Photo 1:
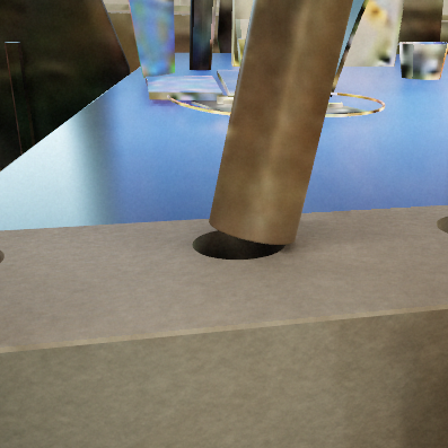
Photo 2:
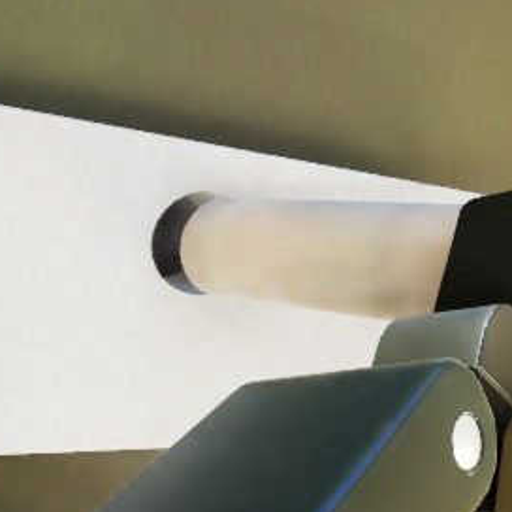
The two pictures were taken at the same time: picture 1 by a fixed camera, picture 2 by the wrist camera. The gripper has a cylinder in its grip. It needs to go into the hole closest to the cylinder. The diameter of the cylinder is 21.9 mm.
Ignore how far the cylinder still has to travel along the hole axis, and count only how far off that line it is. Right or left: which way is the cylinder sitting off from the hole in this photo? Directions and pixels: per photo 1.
right
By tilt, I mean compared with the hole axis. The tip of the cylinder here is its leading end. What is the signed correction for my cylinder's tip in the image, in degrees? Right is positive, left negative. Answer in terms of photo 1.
13°
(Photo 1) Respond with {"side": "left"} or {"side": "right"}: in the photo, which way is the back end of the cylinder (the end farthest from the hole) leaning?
{"side": "right"}
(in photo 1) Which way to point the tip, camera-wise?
Away from the camera.
